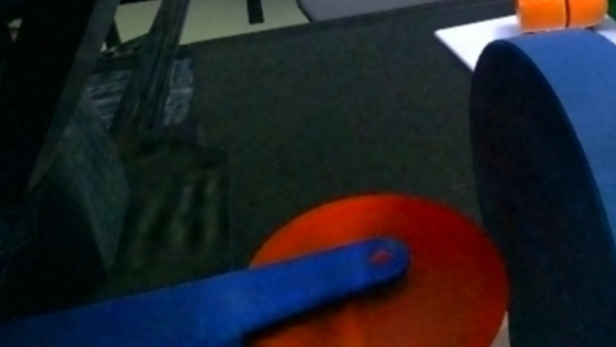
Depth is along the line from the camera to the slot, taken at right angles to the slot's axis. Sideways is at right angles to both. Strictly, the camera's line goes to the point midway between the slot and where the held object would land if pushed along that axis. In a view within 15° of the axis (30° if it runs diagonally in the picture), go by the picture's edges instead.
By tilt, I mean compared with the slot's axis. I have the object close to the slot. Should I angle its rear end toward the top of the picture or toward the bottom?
Bottom
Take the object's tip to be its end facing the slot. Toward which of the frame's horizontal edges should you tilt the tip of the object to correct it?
Toward the top edge
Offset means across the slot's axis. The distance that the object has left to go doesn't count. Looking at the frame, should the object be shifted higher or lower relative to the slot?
Higher
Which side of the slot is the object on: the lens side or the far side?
the far side
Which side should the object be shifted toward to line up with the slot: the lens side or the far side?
the lens side
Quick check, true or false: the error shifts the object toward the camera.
False
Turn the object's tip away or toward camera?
toward
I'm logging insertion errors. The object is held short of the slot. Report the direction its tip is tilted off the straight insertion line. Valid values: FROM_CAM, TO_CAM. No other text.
FROM_CAM
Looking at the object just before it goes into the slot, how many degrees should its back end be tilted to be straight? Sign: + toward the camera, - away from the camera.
-5°
